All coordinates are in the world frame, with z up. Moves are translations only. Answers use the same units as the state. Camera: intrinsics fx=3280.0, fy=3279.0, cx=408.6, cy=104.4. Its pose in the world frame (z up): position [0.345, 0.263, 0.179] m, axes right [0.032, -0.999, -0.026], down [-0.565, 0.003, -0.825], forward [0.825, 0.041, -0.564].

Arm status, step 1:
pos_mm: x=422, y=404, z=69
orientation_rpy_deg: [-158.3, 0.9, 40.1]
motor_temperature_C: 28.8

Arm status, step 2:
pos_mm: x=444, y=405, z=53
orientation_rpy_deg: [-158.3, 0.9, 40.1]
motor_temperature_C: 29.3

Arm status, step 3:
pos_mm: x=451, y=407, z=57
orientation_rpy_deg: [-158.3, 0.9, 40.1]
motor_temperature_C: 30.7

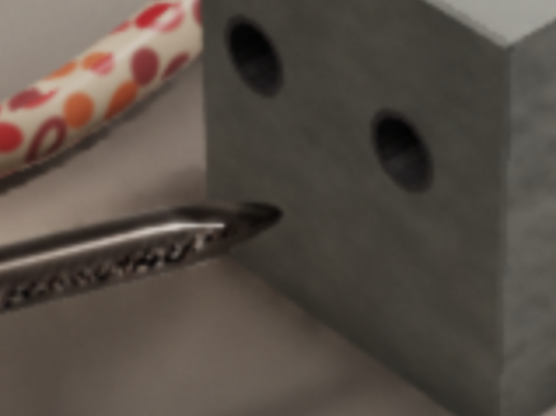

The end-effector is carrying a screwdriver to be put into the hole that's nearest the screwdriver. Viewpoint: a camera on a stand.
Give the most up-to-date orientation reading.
[-158.3, 0.9, 40.1]
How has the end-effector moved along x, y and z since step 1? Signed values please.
x=29, y=3, z=-12
